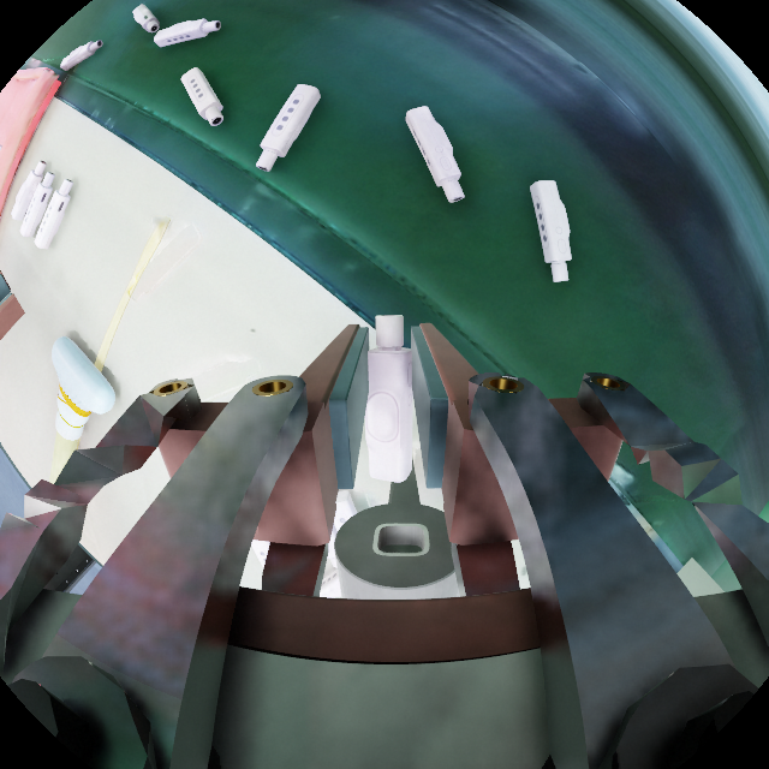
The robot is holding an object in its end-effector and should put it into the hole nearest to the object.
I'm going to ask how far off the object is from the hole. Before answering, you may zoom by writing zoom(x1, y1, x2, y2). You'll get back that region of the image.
zoom(240, 330, 510, 600)
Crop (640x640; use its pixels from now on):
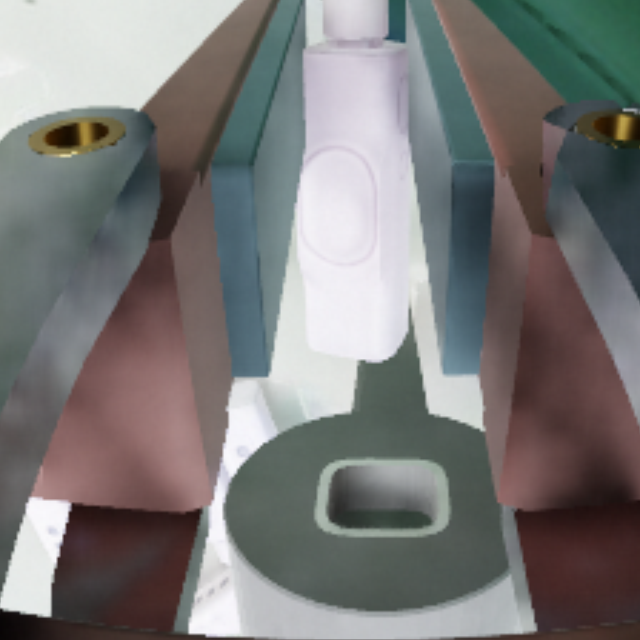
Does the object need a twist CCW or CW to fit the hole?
It needs an 18° twist CCW.
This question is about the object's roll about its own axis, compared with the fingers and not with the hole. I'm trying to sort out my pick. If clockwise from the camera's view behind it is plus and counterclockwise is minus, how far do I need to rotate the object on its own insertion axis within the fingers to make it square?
-20°
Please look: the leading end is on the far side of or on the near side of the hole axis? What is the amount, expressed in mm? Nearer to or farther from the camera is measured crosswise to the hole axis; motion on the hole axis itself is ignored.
13 mm to the far side
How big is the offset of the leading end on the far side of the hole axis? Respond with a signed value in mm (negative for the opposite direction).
+13
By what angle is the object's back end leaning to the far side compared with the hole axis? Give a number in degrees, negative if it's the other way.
-1
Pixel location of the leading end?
[358, 340]
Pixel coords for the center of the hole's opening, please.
[383, 496]
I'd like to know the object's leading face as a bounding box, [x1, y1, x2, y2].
[307, 317, 407, 365]
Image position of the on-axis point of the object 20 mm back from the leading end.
[357, 221]
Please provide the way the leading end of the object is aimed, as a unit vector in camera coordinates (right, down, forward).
[0.02, 0.97, 0.25]
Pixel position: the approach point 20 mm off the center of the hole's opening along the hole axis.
[383, 390]
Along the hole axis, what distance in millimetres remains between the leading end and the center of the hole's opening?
21 mm
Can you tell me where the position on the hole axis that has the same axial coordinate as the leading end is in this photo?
[383, 383]
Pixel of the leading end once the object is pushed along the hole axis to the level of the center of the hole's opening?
[360, 447]
